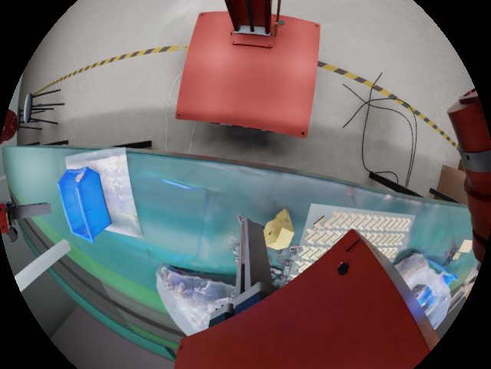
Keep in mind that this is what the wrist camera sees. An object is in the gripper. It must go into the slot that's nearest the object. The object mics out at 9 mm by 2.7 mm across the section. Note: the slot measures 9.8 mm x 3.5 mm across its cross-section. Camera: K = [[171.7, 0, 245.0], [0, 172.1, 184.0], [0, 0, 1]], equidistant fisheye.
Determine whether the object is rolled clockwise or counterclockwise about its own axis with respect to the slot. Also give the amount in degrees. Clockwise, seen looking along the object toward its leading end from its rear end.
Unclear from this view: probably between 37° clockwise and 13° counterclockwise. I'd look again from closer, or from another side.
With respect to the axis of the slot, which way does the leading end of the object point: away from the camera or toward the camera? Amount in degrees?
Unclear from this view: probably between 17° toward and 21° away. A closer look or another angle would help.
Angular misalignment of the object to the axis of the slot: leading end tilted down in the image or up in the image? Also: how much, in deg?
Can't tell exactly from this view: probably between 22° up and 16° down. A closer look or another angle would help.
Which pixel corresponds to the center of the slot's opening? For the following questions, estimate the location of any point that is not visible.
(271, 231)
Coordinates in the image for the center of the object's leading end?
(262, 229)
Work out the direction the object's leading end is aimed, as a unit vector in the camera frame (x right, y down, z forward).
[0.80, 0.45, 0.40]
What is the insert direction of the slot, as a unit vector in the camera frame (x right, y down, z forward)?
[0.81, 0.45, 0.38]
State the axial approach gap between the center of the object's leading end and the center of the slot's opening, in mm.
14.3 mm
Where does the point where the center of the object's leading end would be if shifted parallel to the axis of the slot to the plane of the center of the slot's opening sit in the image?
(271, 233)
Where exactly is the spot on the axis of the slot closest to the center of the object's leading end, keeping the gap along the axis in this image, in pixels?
(261, 227)
